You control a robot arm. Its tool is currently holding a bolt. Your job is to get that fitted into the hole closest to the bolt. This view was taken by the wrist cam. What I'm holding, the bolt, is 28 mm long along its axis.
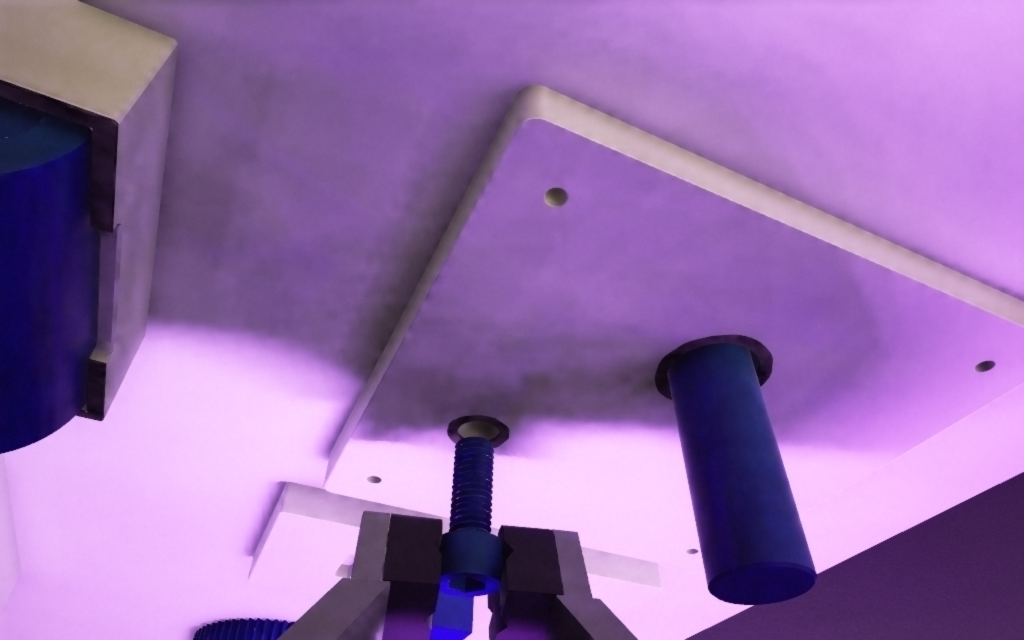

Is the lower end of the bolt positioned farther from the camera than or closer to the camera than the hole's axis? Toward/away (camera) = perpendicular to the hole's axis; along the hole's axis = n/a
closer
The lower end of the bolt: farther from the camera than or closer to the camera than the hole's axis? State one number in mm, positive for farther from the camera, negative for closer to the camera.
-1.5
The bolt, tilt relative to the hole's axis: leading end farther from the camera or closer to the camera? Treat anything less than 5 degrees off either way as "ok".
ok
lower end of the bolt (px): x=474, y=446
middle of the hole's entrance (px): x=478, y=433
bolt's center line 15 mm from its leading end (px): x=470, y=516
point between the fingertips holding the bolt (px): x=465, y=541
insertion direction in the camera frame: [0.01, -0.74, 0.68]
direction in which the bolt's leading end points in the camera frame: [0.01, -0.76, 0.65]
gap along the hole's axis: 4.3 mm
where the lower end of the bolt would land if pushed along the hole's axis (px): x=475, y=428
